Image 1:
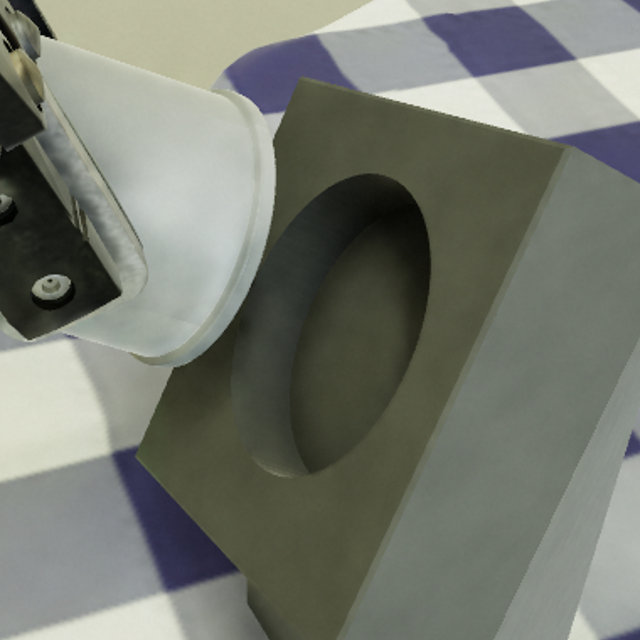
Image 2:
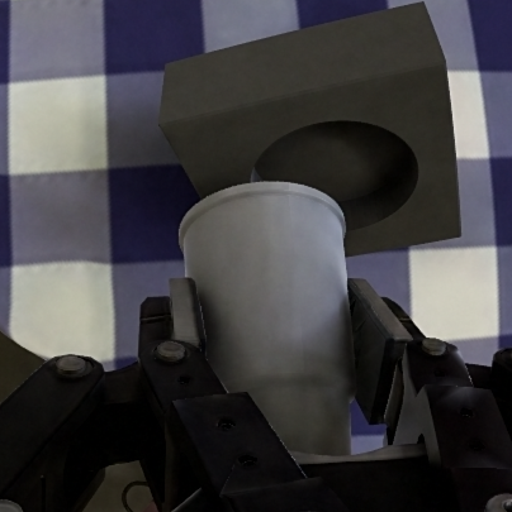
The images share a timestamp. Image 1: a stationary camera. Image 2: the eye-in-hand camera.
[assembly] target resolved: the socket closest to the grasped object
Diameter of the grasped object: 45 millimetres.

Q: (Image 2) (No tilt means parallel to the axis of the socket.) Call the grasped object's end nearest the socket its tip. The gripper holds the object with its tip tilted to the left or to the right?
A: The tip is tilted to the left.
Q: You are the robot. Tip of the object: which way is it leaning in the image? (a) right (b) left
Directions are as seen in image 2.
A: b
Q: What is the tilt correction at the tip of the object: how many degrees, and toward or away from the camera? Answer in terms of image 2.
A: 4° away from the camera
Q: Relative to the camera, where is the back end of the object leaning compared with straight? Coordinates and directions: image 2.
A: Away from the camera
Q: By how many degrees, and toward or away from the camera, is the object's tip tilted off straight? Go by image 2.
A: 4 degrees, toward the camera.
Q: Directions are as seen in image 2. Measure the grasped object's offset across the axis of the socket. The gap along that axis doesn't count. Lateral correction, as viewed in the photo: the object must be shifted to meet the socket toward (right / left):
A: Right
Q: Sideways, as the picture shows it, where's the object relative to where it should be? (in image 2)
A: Too far left
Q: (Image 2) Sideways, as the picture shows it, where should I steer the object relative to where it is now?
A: Further right
